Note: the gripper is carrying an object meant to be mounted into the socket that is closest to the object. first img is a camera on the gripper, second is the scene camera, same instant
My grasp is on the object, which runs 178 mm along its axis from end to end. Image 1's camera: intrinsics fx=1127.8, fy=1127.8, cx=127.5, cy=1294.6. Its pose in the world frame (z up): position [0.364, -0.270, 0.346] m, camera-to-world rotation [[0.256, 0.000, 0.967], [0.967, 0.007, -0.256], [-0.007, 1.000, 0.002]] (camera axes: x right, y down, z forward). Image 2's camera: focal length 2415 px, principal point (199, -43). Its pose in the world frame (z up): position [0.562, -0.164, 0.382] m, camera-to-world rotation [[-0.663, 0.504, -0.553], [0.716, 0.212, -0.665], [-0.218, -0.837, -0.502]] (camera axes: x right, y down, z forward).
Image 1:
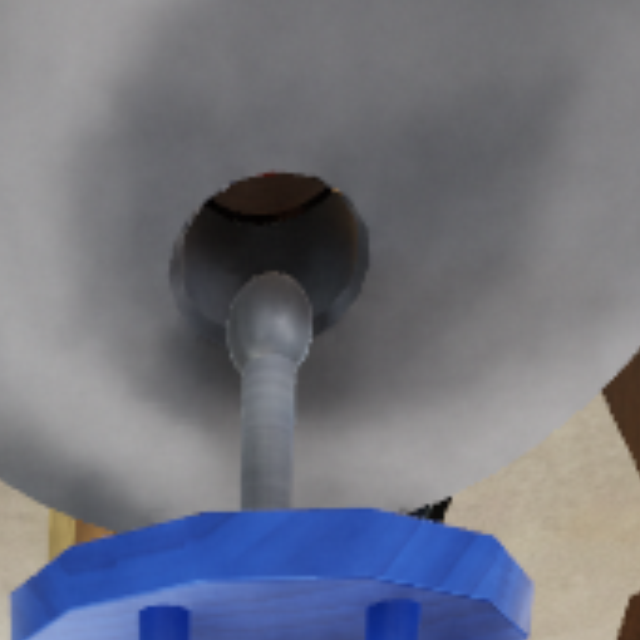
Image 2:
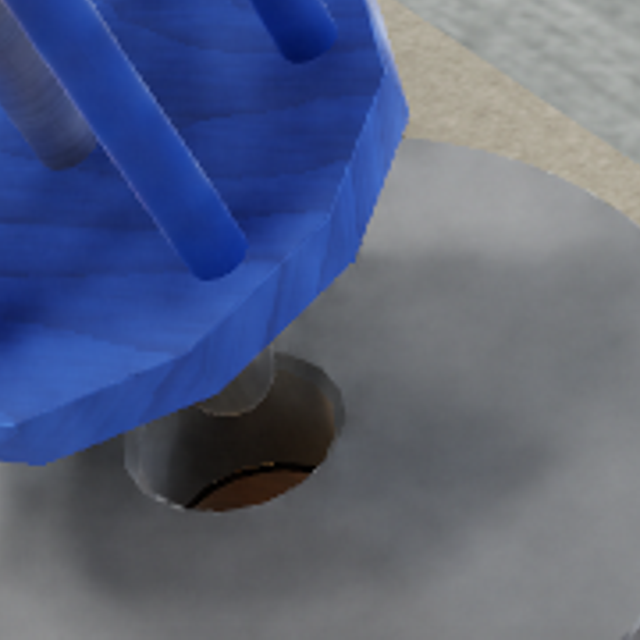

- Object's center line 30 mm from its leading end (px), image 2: (81, 161)
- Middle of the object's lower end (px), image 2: (245, 394)
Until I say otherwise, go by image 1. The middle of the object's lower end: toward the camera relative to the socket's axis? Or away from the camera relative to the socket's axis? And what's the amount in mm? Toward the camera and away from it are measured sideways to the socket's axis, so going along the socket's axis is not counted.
Toward, 2 mm
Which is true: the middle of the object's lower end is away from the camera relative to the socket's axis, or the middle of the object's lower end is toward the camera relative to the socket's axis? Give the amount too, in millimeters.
Toward, 2 mm
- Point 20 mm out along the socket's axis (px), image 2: (179, 240)
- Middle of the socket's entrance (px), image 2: (233, 430)
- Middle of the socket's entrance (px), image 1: (268, 269)
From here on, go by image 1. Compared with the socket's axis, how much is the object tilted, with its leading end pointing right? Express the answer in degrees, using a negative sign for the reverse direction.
1
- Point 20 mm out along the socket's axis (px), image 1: (267, 482)
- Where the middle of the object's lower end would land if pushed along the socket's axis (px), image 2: (252, 417)
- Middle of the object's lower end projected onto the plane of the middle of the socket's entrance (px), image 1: (270, 250)
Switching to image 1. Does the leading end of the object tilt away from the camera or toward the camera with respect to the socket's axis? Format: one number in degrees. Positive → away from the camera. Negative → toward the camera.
-15
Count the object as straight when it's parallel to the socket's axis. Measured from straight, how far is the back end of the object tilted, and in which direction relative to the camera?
15°, away from the camera
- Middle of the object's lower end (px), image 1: (270, 278)
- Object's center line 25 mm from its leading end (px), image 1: (264, 584)
